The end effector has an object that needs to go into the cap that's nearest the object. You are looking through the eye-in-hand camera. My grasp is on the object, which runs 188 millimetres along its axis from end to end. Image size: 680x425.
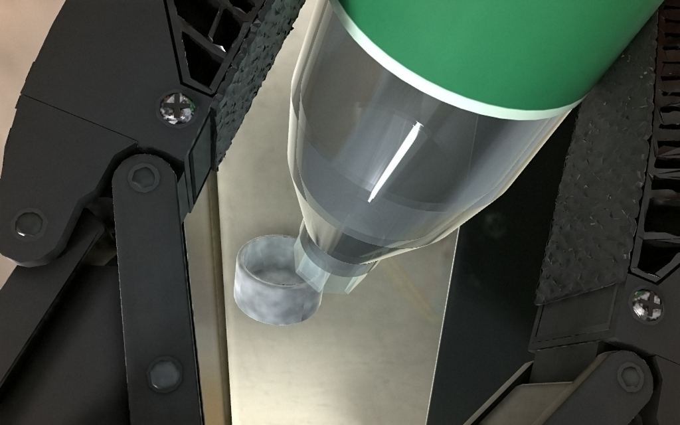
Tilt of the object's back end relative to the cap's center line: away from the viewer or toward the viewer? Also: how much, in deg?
19° toward
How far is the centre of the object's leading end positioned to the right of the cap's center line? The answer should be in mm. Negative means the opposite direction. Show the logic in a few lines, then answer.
Leading end at (329, 261), cap at (282, 260)
Gap along the axis ≈ 6.8 mm
Pushed straight in, it lands at (326, 279)
Its miss has a component of 46.1 px to the right
Scale that way ≈ 3.17 px/mm
Offset = 46.1 / 3.17 = 14.5 mm
So: 14.5
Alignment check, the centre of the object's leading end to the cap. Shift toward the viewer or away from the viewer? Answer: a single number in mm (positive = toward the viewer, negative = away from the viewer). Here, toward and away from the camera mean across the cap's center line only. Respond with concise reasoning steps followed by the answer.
Leading end at (329, 261), cap at (282, 260)
Gap along the axis ≈ 6.8 mm
Pushed straight in, it lands at (326, 279)
Its miss has a component of 12.1 px toward the viewer
Scale that way ≈ 1.94 px/mm
Offset = 12.1 / 1.94 = 6.2 mm
So: -6.2
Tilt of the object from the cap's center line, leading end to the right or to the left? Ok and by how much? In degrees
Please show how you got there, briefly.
Leading end at (329, 261)
50 mm back along its center line: (386, 155)
If it were straight, that would be at (357, 112)
The difference has a component of 32.7 px to the right
At about 3.9 px/mm, that's 32.7 / 3.9 = 8.4 mm
Its back end leans asin(8.4 / 50) = 10° that way, so its leading end points to the left
So: 10° left
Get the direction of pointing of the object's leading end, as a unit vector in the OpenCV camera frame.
[-0.30, 0.58, 0.76]
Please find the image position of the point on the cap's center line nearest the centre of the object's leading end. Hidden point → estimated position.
(285, 242)
